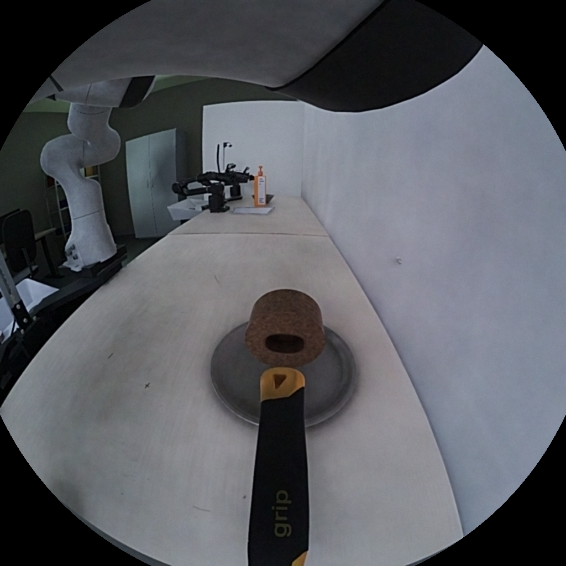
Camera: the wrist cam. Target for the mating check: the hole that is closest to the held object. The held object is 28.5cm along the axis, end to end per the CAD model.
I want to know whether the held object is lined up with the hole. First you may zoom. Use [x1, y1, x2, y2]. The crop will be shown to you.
[100, 220, 410, 530]
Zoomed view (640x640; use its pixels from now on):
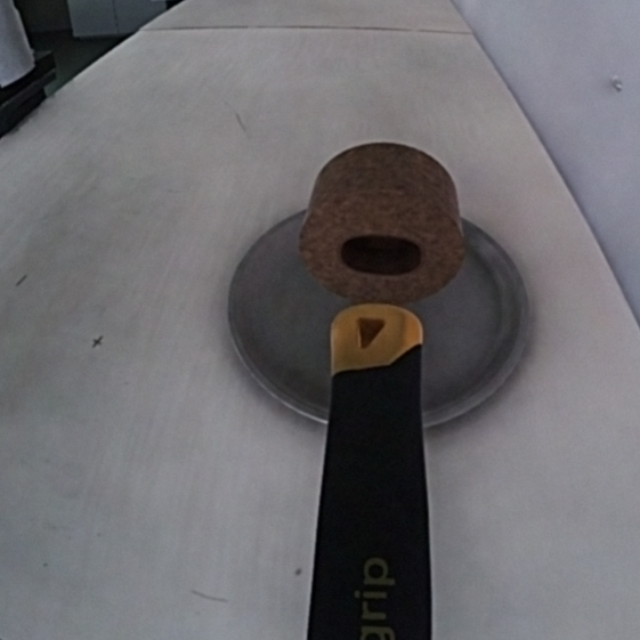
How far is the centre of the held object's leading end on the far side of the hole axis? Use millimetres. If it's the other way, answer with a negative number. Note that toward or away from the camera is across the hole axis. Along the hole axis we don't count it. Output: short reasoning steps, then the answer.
Leading end at (377, 317), hole at (381, 256)
Gap along the axis ≈ 44.3 mm
Pushed straight in, it lands at (382, 245)
Its miss has a component of 10.8 px toward the camera
Scale that way ≈ 1.4 px/mm
Offset = 10.8 / 1.4 = 7.7 mm
=> -7.7
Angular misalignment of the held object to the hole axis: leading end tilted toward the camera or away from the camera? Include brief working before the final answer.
If it were straight, the held object would be seen about 54° from end-on
It's seen about 48° from end-on
Its tail end leans 54 - 48 = 6° toward the camera, so its leading end points away from the camera
=> Away
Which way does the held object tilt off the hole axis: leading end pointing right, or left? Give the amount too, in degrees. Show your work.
Leading end at (377, 317)
50 mm back along its center line: (373, 419)
If it were straight, that would be at (369, 425)
The difference has a component of 3.4 px right
At about 2.91 px/mm, that's 3.4 / 2.91 = 1.2 mm
Its tail end leans asin(1.2 / 50) = 1° that way, so its leading end points left
=> 1 degree left
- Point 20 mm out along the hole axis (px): (378, 285)
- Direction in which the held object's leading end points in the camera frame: [0.03, -0.40, 0.92]
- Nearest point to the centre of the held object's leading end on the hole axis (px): (375, 327)
